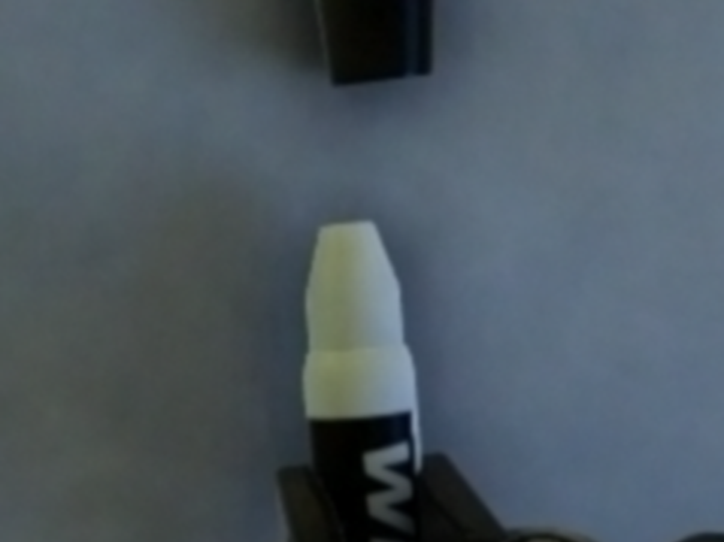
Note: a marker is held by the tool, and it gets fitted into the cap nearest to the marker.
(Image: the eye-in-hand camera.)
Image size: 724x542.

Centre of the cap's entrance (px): (381,78)
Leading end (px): (347,225)
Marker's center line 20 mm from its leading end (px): (356,356)
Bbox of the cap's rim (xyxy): [332, 72, 431, 84]
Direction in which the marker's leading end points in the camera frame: [-0.09, -0.99, -0.14]
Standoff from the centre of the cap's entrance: 20.3 mm
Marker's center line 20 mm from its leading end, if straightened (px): (357,352)
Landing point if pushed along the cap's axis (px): (335,84)
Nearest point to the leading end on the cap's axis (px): (390,217)
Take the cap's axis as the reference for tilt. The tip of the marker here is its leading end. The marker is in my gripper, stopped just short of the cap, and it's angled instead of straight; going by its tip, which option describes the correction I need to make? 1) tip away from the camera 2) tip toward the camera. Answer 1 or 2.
2
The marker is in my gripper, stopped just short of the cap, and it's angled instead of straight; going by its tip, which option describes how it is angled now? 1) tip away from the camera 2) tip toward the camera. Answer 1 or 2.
1
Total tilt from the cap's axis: 12 degrees
